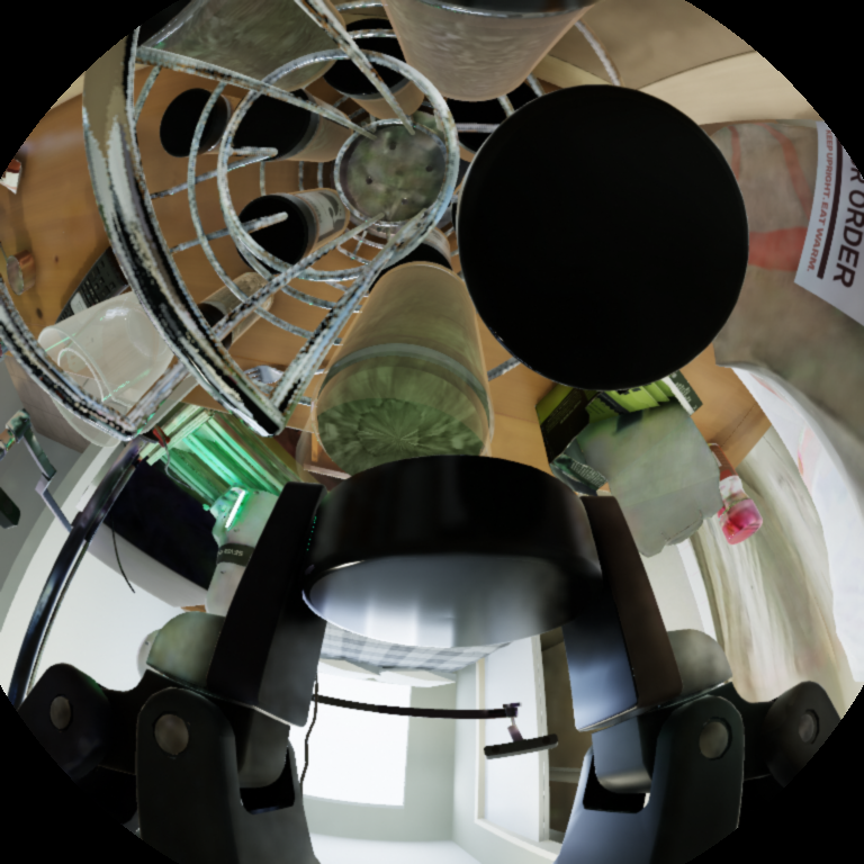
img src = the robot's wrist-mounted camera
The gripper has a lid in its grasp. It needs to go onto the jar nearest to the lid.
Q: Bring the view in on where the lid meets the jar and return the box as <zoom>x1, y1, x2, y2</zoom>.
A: <zoom>200, 290, 590, 680</zoom>
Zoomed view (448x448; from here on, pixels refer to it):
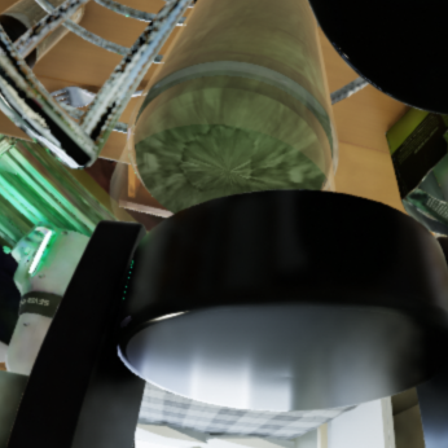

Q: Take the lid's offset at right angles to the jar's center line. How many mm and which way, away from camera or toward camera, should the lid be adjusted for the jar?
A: 1 mm away from the camera.

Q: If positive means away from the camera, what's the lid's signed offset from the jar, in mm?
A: -1 mm

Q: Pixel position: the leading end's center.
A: (288, 296)

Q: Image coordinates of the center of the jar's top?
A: (228, 171)

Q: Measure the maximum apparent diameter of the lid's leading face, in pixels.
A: 313

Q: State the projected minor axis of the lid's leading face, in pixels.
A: 163

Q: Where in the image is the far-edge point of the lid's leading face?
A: (274, 351)

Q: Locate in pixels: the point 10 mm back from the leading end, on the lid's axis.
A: (288, 361)

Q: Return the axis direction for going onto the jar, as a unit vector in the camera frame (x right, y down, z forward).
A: [0.04, -0.66, 0.75]

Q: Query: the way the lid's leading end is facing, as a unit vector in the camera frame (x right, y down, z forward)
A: [0.03, -0.67, 0.74]

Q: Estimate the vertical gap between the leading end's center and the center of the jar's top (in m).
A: 0.027

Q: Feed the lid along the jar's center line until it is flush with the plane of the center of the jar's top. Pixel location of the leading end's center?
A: (288, 171)

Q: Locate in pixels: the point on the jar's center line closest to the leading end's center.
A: (209, 295)

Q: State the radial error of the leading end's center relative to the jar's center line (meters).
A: 0.011
